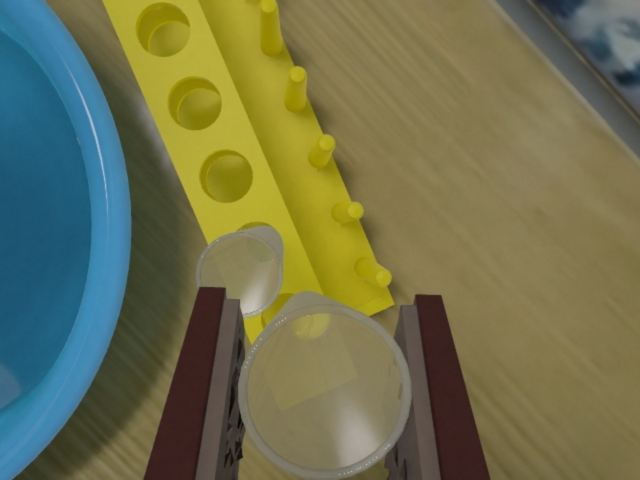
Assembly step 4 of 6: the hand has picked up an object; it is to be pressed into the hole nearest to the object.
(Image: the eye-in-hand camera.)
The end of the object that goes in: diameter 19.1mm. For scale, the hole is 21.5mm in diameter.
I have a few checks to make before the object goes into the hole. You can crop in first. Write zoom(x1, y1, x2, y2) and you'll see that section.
zoom(230, 220, 400, 390)
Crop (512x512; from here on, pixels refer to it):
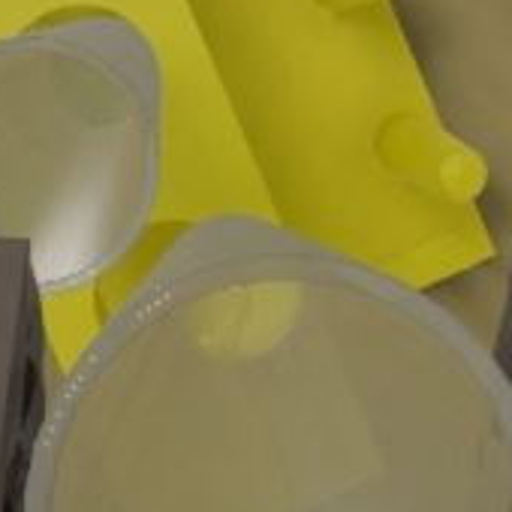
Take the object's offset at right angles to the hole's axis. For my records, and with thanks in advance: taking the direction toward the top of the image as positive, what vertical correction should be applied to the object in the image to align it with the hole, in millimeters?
-2.3 mm
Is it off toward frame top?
Yes
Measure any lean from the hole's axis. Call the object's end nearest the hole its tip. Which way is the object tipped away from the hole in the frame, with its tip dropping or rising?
dropping
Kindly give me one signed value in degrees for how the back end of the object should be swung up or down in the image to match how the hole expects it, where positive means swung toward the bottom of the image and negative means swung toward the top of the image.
+5°
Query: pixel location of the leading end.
[233, 285]
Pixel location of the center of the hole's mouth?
[173, 300]
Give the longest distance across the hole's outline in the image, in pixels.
161
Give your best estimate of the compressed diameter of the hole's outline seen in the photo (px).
157
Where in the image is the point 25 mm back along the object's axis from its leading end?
[235, 294]
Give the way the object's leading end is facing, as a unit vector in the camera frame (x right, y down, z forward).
[-0.03, 0.07, 1.00]
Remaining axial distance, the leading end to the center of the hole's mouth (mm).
Unclear from nearly end-on: probably 0 to 11 mm. A side view would help.
